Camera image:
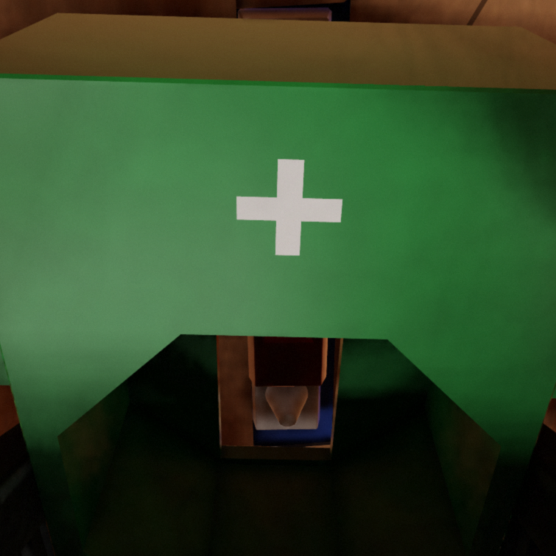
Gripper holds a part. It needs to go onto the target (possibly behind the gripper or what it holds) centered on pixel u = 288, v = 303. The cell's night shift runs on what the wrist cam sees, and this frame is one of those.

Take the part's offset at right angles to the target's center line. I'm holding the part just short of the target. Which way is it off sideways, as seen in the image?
Left.
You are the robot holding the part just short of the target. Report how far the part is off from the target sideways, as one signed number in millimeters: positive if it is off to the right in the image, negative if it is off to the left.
-1.9 mm
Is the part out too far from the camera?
No
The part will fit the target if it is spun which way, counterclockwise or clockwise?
counterclockwise
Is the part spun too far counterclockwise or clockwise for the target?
Clockwise
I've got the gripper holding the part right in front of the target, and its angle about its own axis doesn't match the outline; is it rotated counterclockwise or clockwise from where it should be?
It's rotated 2° clockwise from where it should be.
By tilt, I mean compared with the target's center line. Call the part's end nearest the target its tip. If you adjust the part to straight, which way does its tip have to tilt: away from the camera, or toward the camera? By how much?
Away from the camera, 3 degrees
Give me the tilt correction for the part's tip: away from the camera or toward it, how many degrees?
Away from the camera, 3°
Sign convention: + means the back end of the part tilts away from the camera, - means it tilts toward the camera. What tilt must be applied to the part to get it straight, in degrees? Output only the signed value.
-3
